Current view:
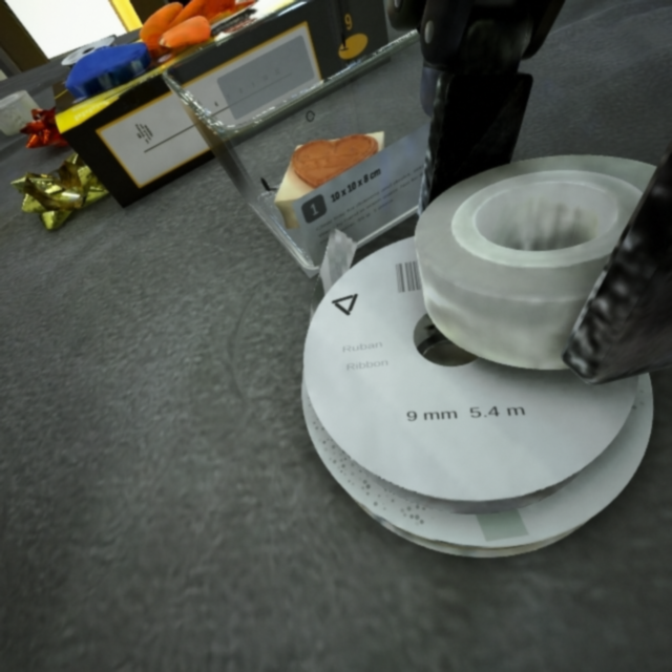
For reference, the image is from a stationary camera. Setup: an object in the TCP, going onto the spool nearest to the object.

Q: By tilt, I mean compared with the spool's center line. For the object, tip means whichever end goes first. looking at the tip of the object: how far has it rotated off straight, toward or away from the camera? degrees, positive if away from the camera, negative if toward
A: -8°

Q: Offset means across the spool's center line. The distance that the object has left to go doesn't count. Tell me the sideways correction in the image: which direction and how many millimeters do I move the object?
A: Left, 17.8 mm

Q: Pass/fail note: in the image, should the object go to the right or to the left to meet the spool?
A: To the left

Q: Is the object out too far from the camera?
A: Yes

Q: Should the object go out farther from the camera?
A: No

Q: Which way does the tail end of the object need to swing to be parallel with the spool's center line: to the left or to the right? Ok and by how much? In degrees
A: 4 degrees right

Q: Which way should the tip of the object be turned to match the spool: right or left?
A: Left

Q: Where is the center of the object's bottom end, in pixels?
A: (531, 282)

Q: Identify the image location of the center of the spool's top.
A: (450, 334)

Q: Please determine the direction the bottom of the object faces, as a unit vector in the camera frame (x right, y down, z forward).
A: [0.28, 0.67, 0.68]

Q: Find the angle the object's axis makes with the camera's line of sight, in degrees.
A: 50

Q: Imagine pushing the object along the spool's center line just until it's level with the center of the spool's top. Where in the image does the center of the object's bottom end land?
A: (526, 302)

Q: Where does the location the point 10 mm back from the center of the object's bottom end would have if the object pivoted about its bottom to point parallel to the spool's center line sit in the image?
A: (538, 252)

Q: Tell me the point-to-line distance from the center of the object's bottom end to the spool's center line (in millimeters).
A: 21.9
